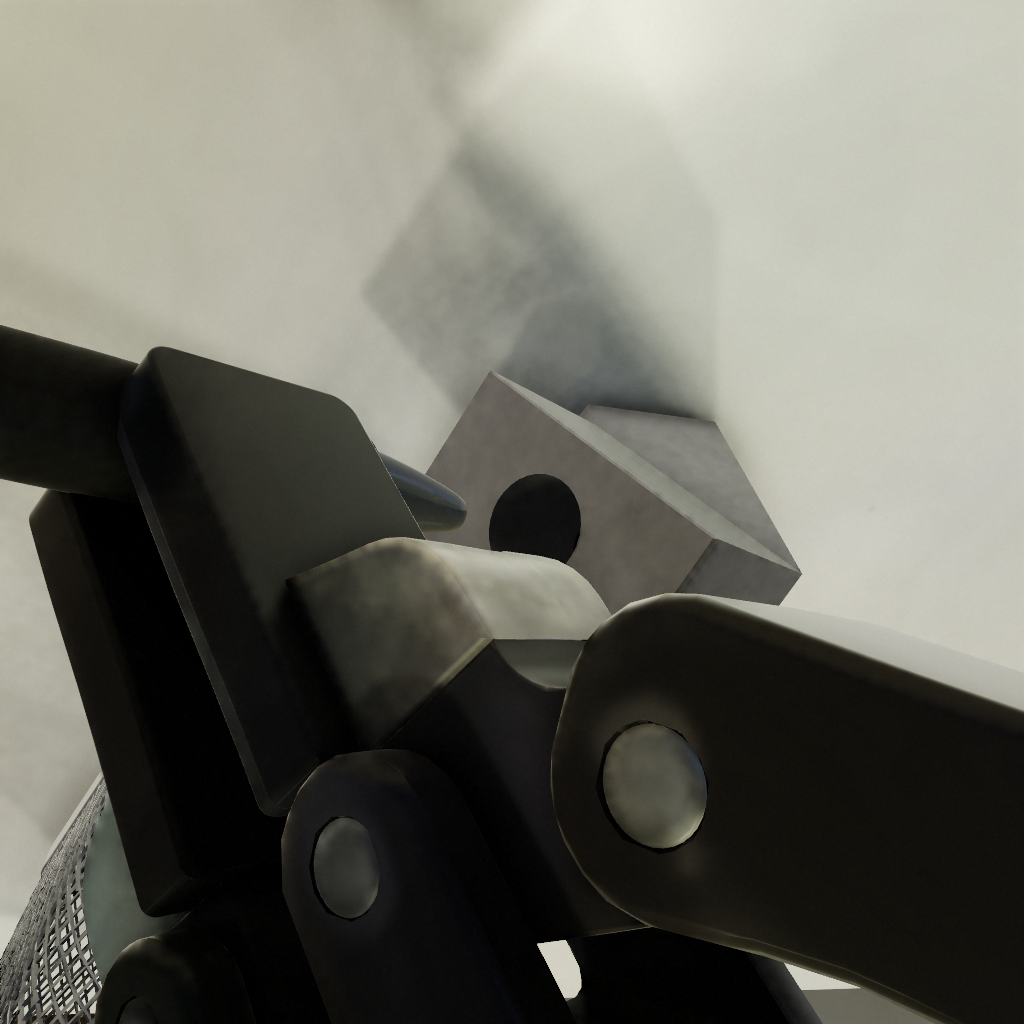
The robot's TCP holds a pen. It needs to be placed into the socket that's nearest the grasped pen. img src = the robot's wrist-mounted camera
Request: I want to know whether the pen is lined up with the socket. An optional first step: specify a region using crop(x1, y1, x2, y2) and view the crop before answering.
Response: crop(320, 240, 860, 780)
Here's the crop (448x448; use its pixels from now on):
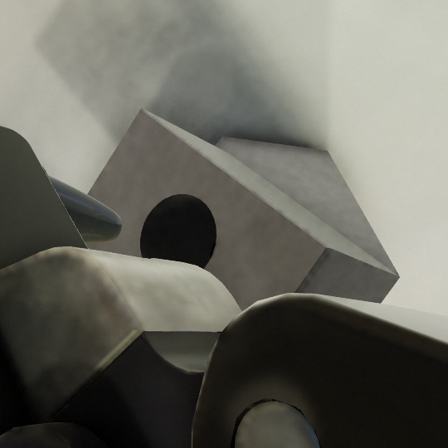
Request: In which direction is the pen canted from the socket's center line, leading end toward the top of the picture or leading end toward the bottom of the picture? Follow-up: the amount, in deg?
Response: Up, 2°
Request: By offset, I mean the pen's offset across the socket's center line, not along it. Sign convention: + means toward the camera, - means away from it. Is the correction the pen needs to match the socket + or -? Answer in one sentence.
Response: The correction is -.
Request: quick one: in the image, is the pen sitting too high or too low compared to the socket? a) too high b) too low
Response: b
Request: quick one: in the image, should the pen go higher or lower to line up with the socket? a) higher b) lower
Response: a
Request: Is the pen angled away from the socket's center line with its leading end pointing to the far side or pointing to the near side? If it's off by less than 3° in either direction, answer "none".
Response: Near side
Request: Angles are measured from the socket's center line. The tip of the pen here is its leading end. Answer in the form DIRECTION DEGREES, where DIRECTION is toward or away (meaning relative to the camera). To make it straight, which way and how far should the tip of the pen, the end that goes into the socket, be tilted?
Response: away 4
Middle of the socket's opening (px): [177, 238]
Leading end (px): [112, 227]
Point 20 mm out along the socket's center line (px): [109, 216]
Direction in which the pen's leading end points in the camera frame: [0.62, 0.18, 0.76]
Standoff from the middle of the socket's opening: 0.032 m
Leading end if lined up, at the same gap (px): [59, 201]
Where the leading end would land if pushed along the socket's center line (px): [226, 261]
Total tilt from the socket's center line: 4°
